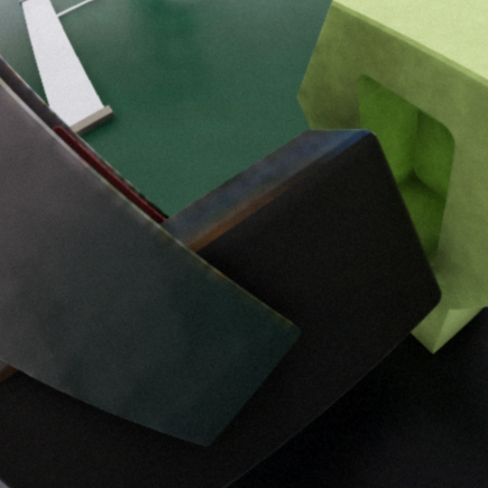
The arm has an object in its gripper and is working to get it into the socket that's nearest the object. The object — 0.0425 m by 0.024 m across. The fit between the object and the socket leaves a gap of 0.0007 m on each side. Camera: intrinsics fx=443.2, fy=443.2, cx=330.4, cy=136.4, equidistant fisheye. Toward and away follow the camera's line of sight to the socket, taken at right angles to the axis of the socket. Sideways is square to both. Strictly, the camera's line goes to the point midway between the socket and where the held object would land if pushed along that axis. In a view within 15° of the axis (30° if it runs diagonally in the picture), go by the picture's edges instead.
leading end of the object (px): (380,212)
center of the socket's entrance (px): (400,180)
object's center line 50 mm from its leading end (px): (182,364)
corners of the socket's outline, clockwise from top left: (357,69), (457,133), (432,270), (364,208)
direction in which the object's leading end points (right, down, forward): [0.74, -0.49, 0.47]
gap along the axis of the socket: 7.0 mm
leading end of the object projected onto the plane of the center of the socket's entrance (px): (404,195)
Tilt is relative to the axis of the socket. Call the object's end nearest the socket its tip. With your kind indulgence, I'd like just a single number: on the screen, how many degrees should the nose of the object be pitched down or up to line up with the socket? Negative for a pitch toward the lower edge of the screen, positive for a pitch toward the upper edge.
-4°
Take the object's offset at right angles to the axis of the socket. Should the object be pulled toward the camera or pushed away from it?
pulled
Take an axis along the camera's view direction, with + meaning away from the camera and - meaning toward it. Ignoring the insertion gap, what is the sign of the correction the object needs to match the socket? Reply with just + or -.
-
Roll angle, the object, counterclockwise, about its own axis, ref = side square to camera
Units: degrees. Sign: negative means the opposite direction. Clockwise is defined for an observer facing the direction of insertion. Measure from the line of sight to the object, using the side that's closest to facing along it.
-31
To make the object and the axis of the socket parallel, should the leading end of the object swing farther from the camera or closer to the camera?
closer
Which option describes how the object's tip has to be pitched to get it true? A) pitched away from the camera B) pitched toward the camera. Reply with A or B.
B
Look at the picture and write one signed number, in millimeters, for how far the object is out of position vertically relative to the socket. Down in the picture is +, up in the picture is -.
+3.2 mm
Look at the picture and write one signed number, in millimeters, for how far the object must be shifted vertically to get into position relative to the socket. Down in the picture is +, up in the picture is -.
-3.2 mm
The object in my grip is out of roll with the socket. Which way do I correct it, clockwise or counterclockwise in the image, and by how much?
Clockwise, by 31°.
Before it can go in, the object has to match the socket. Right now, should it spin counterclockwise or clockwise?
clockwise
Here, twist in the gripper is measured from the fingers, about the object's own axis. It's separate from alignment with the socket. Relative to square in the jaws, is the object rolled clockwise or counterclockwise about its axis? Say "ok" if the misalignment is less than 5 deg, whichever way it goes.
counterclockwise
